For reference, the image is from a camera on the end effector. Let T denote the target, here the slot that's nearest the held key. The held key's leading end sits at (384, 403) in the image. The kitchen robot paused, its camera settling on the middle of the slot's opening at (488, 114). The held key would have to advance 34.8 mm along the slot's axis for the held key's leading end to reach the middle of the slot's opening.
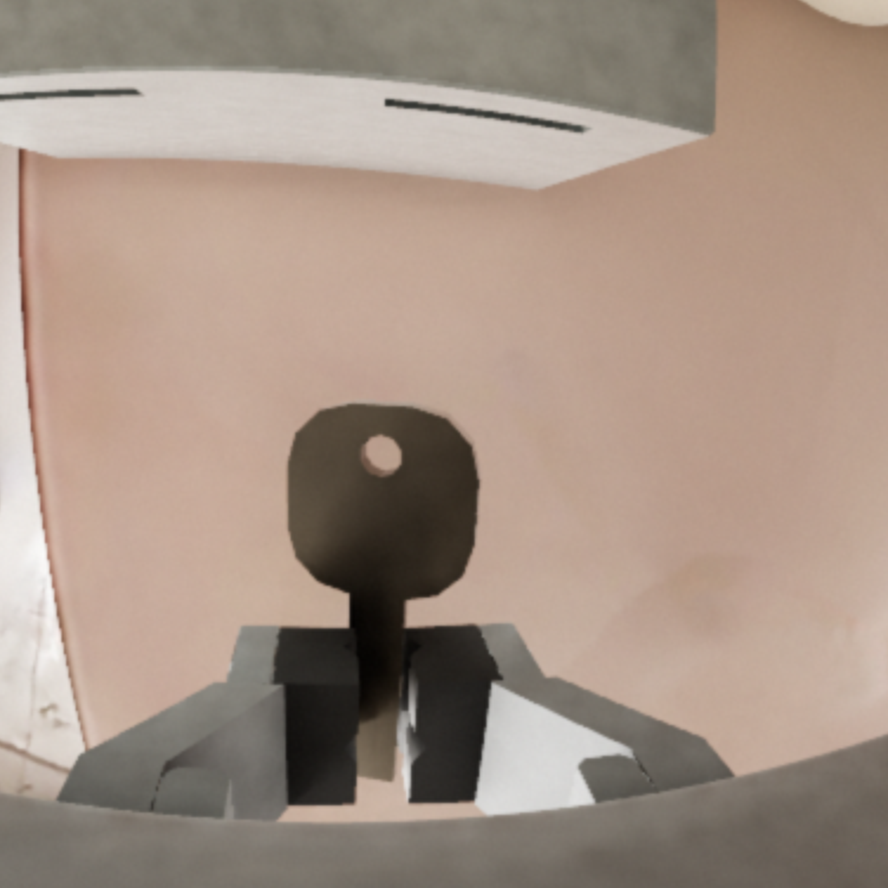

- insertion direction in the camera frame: [0.09, -0.97, -0.23]
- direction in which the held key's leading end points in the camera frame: [0.01, -0.98, -0.18]
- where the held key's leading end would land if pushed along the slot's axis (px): (413, 102)
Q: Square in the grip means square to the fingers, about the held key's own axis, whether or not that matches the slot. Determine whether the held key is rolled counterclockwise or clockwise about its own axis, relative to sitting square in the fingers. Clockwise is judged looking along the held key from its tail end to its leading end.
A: counterclockwise
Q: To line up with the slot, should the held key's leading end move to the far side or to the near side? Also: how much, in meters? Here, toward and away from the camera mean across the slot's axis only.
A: far side, 0.0027 m
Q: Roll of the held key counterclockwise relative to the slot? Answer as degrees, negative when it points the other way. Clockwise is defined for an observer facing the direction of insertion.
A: 13.9
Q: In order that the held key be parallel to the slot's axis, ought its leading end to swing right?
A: yes
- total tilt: 5.4°
